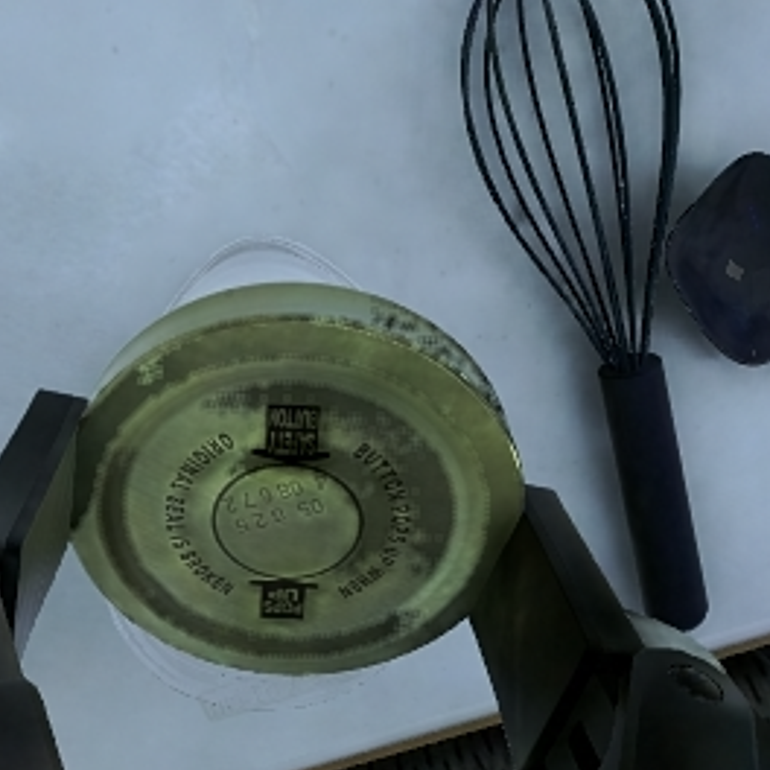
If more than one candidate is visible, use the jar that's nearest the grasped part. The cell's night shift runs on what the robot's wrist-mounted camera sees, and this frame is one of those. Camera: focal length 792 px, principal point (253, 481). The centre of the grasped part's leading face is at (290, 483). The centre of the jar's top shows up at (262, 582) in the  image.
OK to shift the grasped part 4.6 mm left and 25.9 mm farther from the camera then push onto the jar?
No. Tilt the grasped part's tail end 14 degrees closer to the camera, pivoting on its leading end. Then make that move, and push it straight on.
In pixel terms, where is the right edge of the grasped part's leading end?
(507, 489)
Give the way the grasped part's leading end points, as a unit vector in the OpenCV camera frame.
[0.06, -0.60, 0.80]
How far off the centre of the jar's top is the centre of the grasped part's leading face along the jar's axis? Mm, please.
14.2 mm
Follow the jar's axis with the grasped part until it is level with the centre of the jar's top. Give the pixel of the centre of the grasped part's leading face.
(289, 450)
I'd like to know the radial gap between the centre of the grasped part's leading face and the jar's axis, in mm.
26.3 mm
